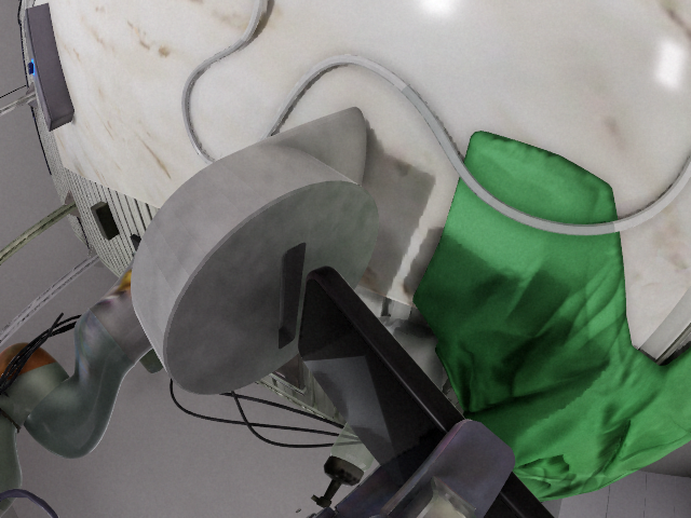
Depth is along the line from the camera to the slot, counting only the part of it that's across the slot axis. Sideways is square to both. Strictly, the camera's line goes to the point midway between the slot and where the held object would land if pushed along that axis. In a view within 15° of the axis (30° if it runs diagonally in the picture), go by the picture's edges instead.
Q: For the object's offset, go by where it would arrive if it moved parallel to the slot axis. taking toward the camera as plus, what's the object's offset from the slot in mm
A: -2.4 mm
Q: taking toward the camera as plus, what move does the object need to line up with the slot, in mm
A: +2.4 mm
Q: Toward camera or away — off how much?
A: 2.4 mm away from the camera.
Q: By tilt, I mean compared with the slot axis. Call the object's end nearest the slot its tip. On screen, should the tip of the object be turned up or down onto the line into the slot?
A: down
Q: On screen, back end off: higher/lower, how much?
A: Lower, 9.4°
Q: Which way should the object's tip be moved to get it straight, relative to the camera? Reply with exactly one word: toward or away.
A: toward
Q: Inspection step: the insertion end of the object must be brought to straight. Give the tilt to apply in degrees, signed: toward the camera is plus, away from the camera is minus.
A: 4.2°
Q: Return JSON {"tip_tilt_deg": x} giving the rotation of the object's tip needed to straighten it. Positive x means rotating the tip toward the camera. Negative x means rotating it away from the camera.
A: {"tip_tilt_deg": 4.2}
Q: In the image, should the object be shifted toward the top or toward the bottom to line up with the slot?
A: Toward the bottom
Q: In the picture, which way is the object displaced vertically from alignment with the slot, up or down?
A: Up
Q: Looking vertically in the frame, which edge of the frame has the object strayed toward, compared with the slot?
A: The top edge
